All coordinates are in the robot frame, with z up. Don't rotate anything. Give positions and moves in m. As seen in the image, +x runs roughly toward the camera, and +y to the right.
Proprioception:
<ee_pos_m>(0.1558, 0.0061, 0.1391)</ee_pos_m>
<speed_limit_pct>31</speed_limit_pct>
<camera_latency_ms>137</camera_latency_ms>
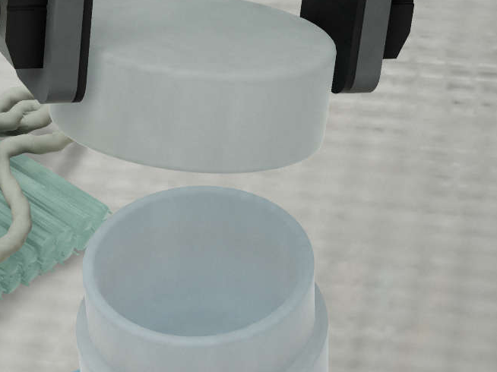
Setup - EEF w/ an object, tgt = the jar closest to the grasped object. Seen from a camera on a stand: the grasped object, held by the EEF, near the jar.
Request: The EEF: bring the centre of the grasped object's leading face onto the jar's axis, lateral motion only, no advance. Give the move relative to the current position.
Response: (0.0001, 0.0007, 0.0000)
